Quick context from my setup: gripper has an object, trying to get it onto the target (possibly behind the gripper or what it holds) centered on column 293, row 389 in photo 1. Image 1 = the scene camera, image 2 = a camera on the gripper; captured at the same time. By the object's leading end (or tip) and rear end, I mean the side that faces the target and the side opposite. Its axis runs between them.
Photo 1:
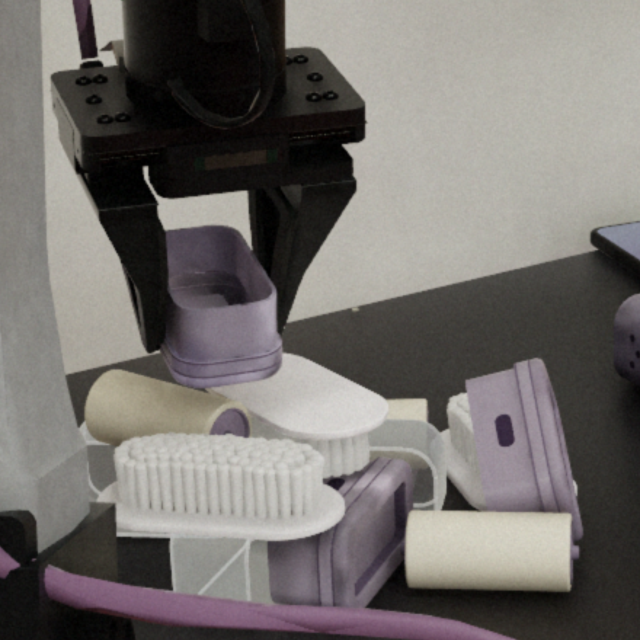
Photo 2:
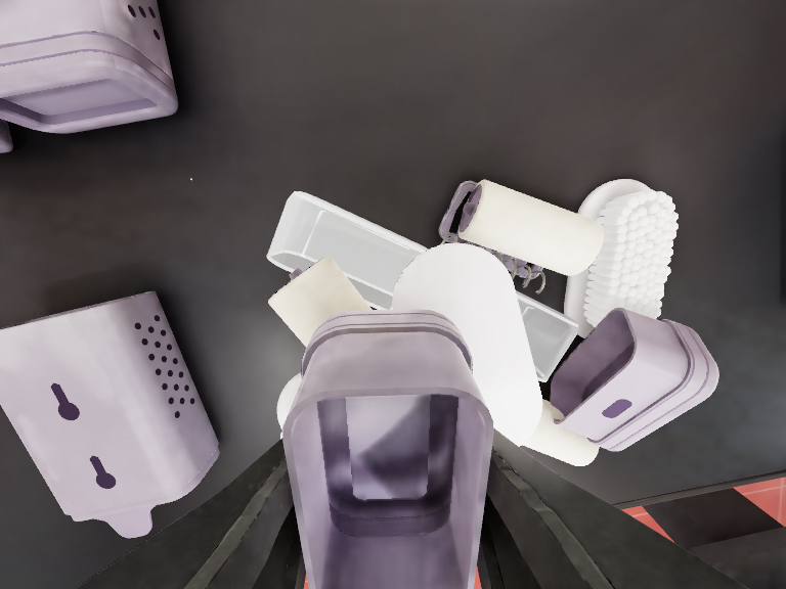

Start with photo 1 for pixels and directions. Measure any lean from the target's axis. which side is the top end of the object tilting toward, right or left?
right

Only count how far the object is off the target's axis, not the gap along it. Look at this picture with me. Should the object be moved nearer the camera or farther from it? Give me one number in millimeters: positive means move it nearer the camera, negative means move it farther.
-12.6 mm

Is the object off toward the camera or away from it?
toward

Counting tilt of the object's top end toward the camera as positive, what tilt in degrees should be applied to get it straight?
-7°

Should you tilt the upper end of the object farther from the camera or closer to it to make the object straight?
farther

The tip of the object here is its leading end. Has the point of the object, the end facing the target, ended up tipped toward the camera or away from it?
Away from it

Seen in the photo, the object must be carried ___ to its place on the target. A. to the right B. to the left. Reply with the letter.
A
